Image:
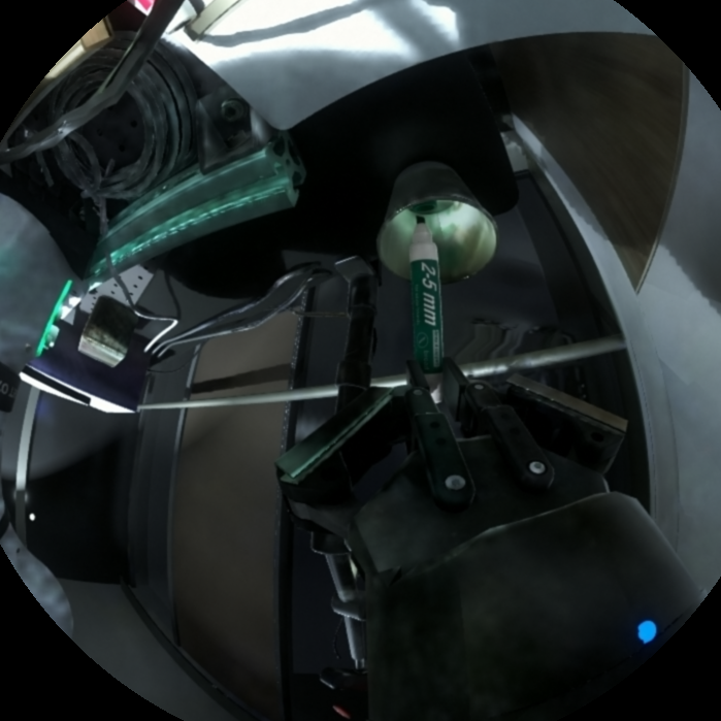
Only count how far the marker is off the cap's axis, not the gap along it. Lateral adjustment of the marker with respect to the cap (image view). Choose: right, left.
Right

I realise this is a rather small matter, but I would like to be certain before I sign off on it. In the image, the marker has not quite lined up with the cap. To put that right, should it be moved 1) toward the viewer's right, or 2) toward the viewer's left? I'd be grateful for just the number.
1

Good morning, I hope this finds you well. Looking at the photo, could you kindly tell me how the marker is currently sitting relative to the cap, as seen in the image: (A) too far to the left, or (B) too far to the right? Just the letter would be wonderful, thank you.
A

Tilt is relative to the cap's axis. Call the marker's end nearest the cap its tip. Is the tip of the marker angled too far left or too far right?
Too far right

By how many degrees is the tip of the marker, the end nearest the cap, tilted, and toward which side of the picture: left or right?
4° to the right

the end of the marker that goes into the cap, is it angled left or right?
right

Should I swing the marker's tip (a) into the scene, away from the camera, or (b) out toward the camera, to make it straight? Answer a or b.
b

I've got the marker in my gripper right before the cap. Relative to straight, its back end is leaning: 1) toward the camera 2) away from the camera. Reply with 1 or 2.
1

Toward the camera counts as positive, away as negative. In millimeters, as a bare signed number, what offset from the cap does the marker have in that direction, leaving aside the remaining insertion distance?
3.9
